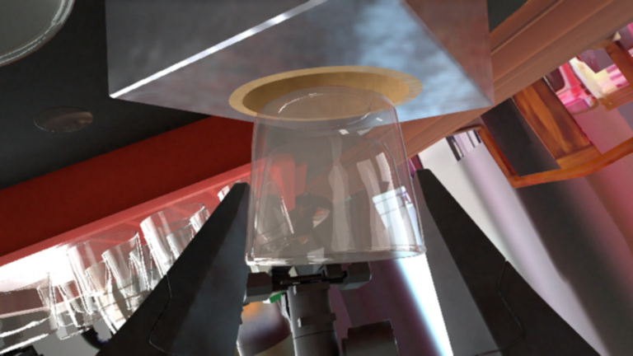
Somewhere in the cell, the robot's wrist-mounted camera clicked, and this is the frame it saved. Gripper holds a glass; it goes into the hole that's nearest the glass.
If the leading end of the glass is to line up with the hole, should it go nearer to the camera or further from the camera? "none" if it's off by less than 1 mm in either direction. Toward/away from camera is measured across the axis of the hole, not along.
Further
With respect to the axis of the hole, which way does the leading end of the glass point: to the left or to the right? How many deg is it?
0°
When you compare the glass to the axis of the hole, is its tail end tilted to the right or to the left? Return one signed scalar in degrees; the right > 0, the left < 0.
0
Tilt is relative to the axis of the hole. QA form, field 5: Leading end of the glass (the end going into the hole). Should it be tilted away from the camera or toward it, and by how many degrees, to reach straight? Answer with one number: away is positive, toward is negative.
-9°
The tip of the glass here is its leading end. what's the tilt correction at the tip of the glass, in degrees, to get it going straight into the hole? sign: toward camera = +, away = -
+9°
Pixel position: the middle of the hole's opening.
(325, 100)
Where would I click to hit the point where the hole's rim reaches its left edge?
(244, 106)
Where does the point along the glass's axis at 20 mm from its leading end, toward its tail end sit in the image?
(329, 169)
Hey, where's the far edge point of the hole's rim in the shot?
(326, 118)
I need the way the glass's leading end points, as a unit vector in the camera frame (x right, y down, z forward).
[-0.04, -0.98, 0.19]
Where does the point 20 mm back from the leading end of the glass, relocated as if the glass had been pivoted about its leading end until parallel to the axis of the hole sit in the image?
(329, 171)
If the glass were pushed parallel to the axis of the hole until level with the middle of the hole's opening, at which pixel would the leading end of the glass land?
(325, 98)
